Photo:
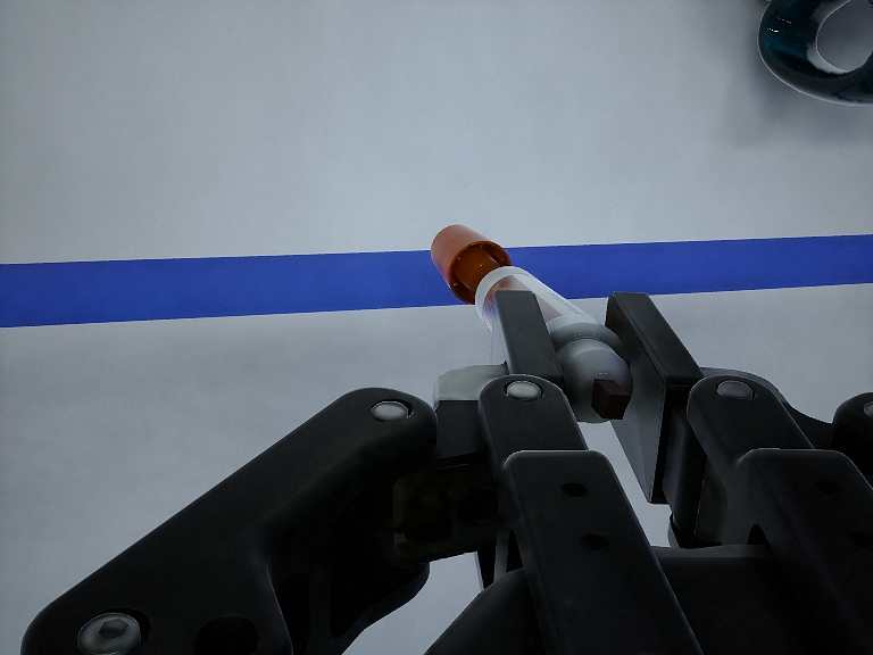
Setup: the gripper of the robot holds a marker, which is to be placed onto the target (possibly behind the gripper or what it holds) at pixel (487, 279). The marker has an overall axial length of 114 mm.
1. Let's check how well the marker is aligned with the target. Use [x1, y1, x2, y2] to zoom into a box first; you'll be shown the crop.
[420, 220, 550, 350]
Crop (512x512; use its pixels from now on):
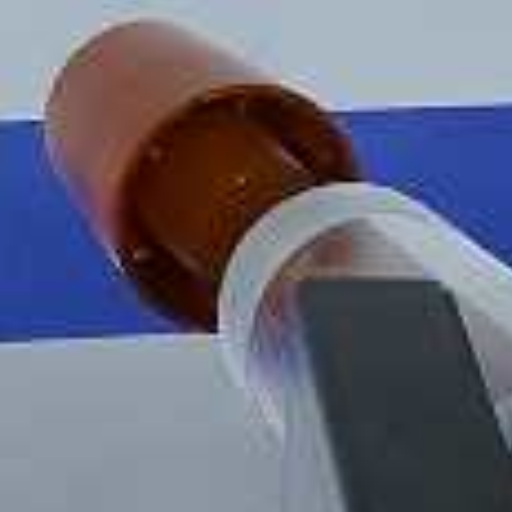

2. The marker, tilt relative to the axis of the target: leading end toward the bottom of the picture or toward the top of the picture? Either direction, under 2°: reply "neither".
Down

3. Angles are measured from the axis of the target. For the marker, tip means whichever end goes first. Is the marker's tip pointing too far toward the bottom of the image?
Yes

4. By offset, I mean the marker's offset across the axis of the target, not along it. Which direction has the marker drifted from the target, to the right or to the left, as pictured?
It has drifted to the right.

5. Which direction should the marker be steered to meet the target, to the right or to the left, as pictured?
It should be steered to the left.

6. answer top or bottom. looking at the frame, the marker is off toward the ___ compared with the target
bottom

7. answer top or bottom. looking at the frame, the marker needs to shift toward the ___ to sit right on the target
top

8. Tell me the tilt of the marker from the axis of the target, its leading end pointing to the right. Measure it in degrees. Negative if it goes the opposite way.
12

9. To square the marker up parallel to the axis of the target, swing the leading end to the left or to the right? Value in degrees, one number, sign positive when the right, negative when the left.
-12
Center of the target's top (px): (265, 235)
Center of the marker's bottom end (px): (347, 312)
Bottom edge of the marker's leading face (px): (347, 441)
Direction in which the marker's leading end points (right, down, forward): [-0.06, -0.17, 0.98]
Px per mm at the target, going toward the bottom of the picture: 14.0
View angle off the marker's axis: 11°
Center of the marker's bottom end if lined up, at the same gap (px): (286, 256)
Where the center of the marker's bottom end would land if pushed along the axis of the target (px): (325, 291)
